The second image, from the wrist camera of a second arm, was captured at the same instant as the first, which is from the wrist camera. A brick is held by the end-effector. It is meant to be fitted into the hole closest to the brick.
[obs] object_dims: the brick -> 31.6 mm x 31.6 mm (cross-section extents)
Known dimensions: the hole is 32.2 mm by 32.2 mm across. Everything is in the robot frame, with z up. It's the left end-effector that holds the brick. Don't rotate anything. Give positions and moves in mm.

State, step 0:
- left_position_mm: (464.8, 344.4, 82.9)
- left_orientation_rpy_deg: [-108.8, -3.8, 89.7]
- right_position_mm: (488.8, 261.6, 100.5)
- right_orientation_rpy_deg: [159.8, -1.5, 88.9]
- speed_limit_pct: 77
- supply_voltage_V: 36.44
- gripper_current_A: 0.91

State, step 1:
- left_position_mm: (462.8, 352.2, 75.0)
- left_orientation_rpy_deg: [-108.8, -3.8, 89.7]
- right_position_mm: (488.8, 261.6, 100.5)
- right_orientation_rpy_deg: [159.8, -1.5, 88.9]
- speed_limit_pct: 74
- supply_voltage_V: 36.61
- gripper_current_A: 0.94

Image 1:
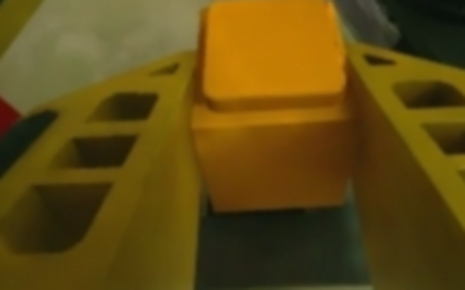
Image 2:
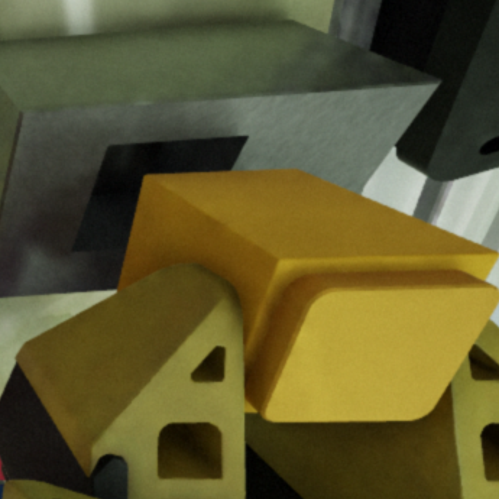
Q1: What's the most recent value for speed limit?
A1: 74%
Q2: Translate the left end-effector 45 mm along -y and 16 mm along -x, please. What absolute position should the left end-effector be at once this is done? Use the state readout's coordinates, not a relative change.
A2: (446.8, 307.2, 75.0)
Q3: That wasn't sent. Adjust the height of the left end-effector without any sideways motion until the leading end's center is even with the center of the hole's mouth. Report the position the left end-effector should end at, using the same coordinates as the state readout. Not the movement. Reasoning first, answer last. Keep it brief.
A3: Now at (462.8, 352.2, 75.0)
Move by (0.0, 0.0, -13.3)
x: 462.8 + 0.0 = 462.8
y: 352.2 + 0.0 = 352.2
z: 75.0 - 13.3 = 61.7
Final answer: (462.8, 352.2, 61.7)
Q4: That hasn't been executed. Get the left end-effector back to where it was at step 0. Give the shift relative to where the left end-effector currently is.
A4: (2.0, -7.8, 7.9)
